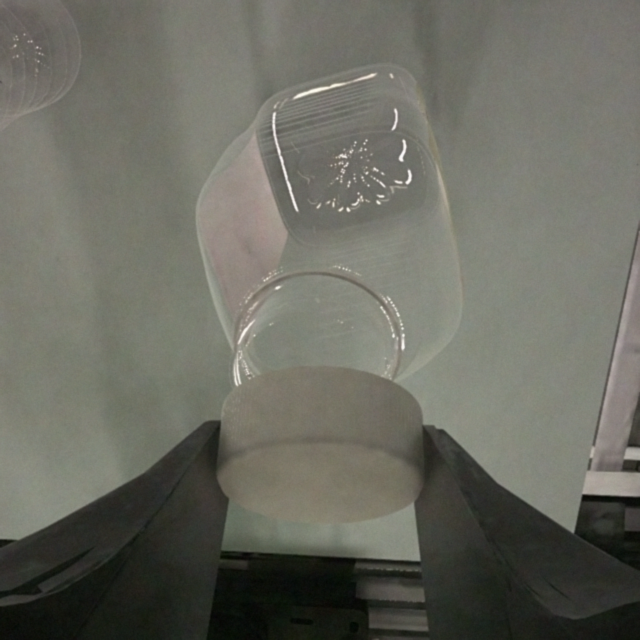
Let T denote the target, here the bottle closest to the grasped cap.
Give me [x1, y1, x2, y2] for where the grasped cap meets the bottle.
[140, 140, 530, 530]
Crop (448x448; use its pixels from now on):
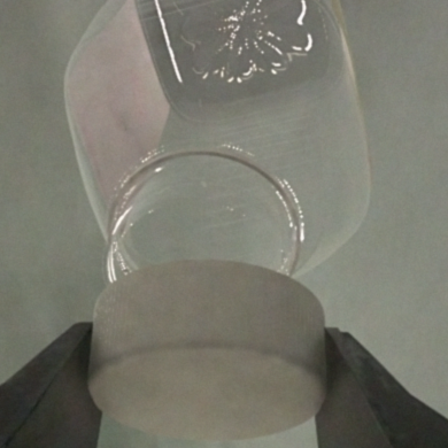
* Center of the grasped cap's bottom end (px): (209, 320)
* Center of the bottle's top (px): (196, 278)
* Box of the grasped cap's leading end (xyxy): [94, 258, 324, 368]
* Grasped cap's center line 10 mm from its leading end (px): (207, 369)
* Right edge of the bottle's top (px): (288, 292)
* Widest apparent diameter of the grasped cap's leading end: 230 px
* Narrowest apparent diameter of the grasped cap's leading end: 110 px
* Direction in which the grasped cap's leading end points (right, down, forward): [0.03, -0.81, 0.59]
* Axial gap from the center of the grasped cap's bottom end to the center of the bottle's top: 14 mm
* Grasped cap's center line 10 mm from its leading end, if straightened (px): (204, 353)
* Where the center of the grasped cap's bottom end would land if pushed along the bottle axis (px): (214, 280)

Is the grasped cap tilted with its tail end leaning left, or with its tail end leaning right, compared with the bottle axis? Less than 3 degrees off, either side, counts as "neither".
Right

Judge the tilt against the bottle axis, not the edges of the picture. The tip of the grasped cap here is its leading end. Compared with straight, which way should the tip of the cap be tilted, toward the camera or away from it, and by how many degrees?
Away from the camera, 26°
